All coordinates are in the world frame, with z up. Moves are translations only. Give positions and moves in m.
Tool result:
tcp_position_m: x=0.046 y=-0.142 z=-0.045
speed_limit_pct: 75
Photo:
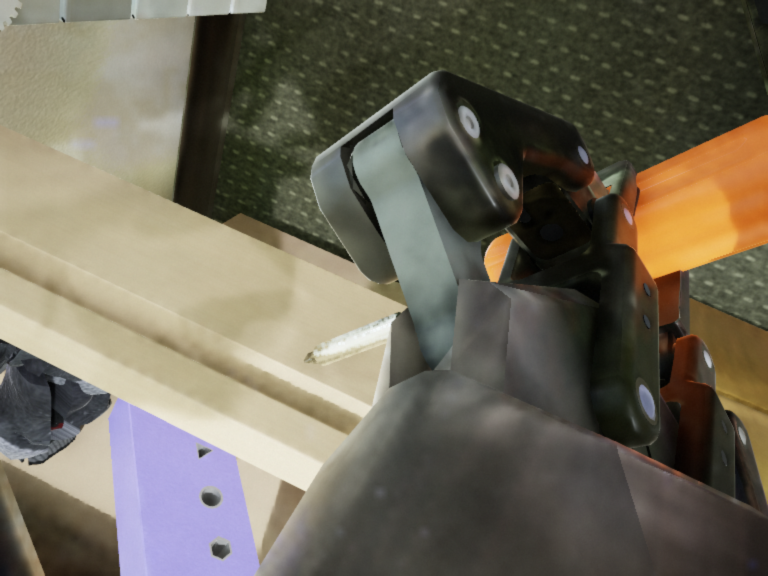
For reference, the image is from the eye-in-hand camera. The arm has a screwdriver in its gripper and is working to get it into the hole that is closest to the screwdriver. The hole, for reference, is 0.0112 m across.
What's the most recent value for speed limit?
75%
